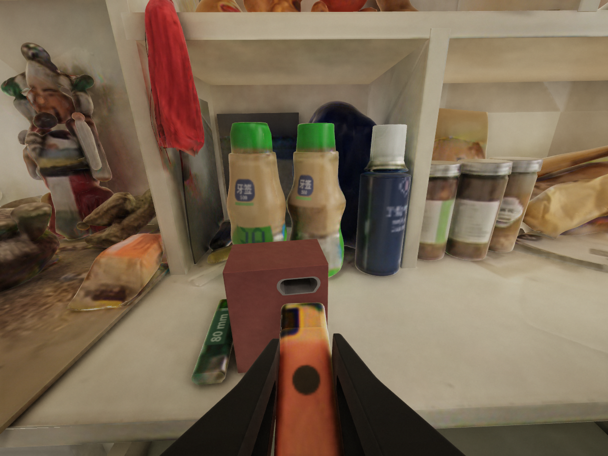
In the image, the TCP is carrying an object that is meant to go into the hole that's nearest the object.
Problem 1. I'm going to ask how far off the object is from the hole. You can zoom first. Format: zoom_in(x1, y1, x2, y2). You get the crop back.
zoom_in(190, 206, 440, 456)
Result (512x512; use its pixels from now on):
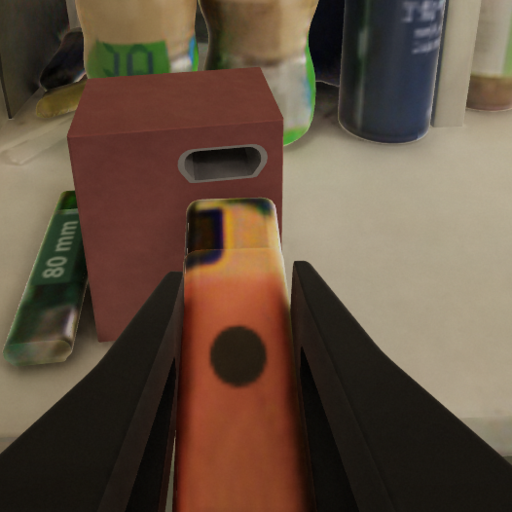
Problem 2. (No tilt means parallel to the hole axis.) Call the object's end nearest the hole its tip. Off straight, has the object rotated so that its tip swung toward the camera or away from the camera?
Toward the camera
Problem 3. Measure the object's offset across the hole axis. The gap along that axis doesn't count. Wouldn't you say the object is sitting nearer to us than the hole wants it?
Yes
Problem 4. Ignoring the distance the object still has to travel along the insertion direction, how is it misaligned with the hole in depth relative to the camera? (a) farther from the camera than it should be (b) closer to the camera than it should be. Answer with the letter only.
b
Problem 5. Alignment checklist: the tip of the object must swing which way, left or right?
left
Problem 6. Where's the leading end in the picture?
(231, 208)
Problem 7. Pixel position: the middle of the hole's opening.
(223, 163)
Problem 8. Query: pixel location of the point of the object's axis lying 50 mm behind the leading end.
(242, 453)
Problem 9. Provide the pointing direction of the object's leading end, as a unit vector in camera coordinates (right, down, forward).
[-0.04, -0.56, 0.83]
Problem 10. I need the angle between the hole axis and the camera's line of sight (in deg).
34°
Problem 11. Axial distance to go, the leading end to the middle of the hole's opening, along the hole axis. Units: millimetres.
26 mm
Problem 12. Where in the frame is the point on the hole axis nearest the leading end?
(233, 220)
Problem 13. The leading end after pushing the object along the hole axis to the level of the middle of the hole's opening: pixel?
(220, 153)
